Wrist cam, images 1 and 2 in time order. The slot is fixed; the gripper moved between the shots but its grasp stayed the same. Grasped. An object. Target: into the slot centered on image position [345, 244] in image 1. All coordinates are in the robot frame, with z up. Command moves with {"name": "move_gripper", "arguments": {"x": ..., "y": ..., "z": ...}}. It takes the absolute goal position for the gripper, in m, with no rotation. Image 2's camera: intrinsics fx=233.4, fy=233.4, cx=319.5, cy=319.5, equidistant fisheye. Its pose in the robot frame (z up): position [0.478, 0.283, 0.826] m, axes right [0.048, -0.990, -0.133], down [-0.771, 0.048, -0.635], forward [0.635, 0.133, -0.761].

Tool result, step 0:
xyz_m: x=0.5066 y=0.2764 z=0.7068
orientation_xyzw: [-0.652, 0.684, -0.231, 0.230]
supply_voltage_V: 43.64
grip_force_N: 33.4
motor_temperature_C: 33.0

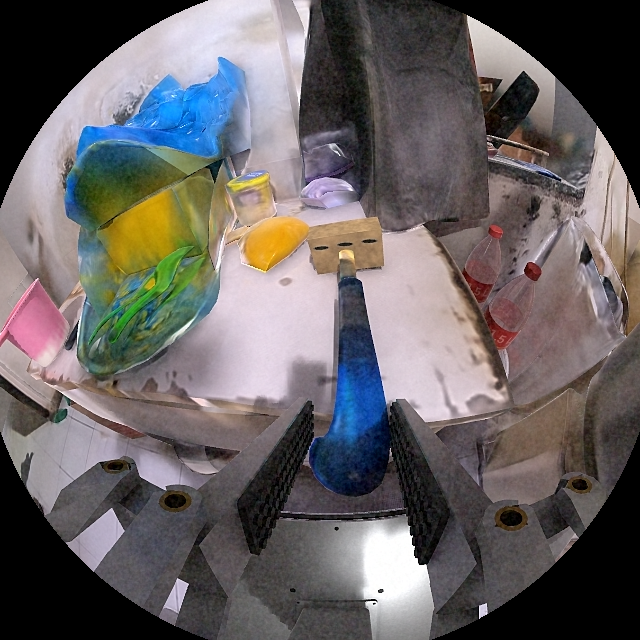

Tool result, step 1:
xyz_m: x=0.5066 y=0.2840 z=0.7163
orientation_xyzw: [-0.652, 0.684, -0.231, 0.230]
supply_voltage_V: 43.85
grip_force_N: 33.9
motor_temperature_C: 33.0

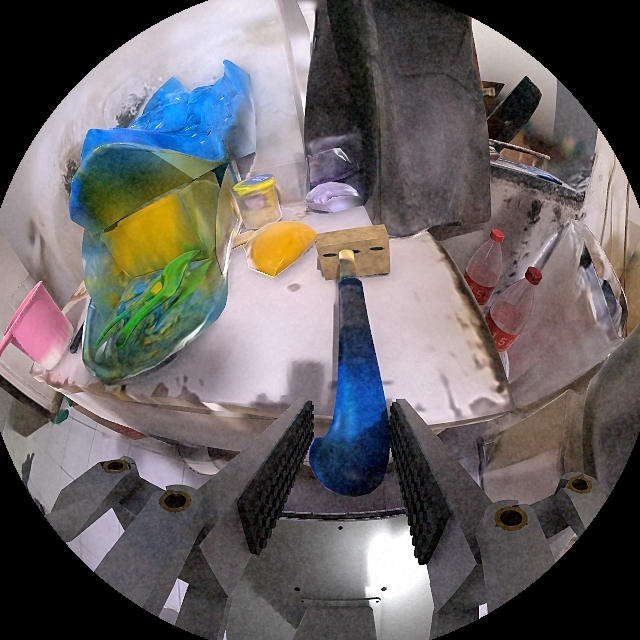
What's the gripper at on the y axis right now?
0.2840 m

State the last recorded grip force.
33.9 N
